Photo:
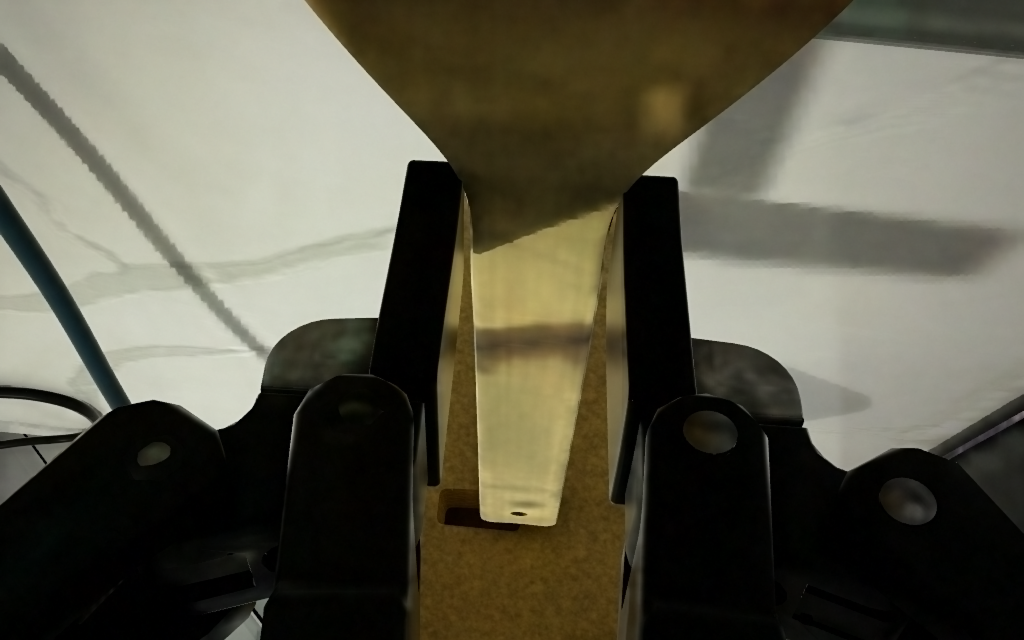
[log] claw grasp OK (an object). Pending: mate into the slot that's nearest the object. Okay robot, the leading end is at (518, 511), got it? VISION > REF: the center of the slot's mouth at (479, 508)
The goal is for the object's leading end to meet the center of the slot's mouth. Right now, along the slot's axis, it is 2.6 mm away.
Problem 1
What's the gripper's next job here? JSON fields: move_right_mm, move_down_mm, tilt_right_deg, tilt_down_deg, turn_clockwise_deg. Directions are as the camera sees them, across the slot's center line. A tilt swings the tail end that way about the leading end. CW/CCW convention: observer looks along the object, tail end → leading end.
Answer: {"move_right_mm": -11.6, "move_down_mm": -1.1, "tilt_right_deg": 0, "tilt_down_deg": 4, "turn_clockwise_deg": 1}
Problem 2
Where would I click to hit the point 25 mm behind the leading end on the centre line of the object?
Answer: (520, 490)
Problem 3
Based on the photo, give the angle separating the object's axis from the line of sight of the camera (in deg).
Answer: 13.3°
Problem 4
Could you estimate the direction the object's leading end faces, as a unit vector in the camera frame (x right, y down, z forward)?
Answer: [-0.01, 0.40, 0.92]
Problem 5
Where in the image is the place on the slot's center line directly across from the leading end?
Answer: (479, 507)
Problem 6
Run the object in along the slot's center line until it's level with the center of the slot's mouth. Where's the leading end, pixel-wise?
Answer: (518, 512)
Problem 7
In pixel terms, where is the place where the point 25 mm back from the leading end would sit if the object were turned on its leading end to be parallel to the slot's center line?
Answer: (520, 497)
